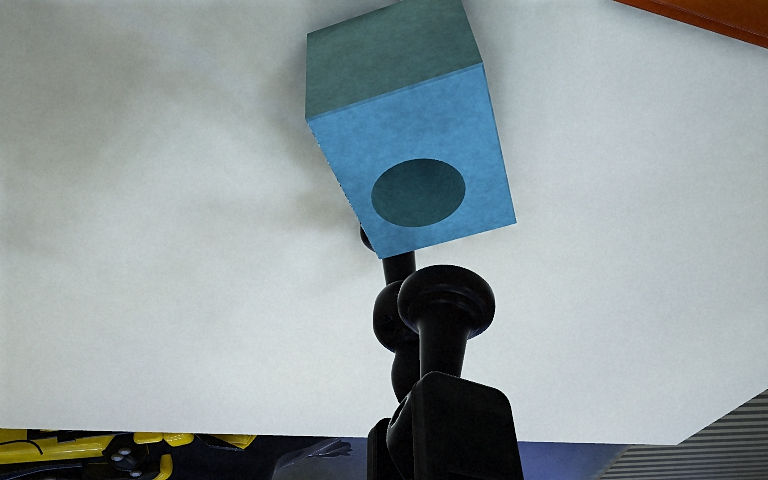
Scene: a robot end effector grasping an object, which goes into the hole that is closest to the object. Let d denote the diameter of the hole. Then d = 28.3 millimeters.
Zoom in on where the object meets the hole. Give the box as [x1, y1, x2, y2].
[290, 70, 600, 380]
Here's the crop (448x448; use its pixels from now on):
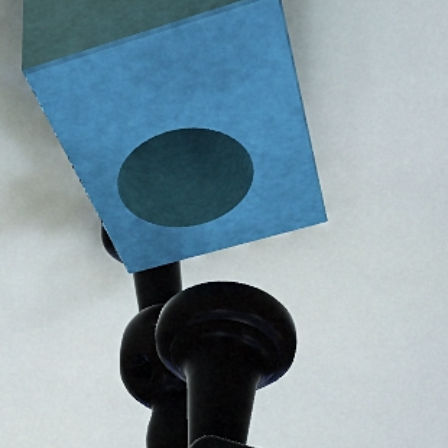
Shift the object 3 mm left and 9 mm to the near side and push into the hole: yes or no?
No. Tilt the object's back end 11° right and 9° to the far side, pivoting on its leading end. Then make that move, and guide it straight in.
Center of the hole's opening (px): [185, 180]
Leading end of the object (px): [226, 327]
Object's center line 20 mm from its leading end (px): [219, 413]
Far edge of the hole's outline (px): [194, 225]
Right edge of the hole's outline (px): [253, 168]
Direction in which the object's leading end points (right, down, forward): [0.14, -0.67, 0.73]
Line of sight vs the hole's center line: 45°
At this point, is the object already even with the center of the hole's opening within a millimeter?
No
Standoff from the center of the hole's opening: 32 mm
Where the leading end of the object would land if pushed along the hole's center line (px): [204, 207]
